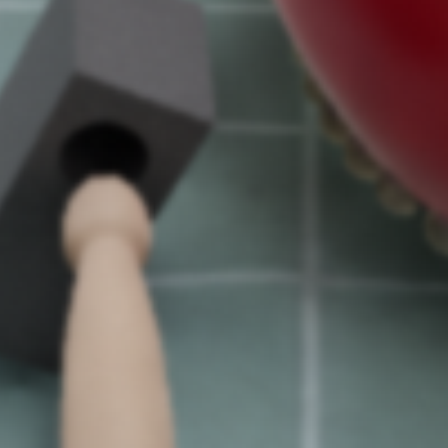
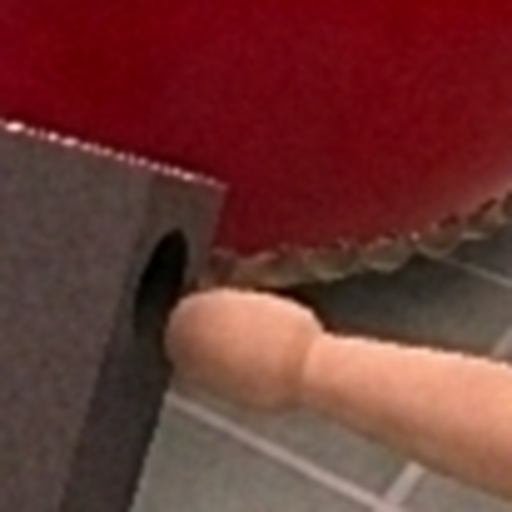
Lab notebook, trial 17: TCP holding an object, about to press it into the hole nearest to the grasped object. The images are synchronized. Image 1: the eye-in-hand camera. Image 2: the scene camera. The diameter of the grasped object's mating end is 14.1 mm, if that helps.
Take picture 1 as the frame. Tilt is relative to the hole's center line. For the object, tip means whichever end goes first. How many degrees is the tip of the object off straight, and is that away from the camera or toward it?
2°, away from the camera
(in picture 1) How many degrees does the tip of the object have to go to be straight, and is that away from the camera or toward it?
2°, toward the camera
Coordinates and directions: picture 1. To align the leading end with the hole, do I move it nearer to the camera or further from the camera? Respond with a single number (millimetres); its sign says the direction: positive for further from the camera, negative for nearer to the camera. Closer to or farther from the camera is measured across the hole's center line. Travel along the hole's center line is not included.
-4.9
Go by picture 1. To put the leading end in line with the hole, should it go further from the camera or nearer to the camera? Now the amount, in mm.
4.9 mm nearer
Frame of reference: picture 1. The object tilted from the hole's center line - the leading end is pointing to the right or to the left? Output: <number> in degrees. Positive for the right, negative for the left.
-1
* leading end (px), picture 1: (104, 190)
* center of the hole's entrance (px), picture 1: (103, 158)
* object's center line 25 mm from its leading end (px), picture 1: (109, 287)
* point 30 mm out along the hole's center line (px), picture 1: (107, 278)
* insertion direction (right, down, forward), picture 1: [-0.01, -0.57, 0.82]
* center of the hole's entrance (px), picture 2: (160, 287)
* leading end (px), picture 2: (173, 326)
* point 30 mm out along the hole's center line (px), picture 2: (391, 365)
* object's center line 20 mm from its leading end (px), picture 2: (323, 374)
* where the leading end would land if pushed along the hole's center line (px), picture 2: (157, 321)
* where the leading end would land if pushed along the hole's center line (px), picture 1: (104, 182)
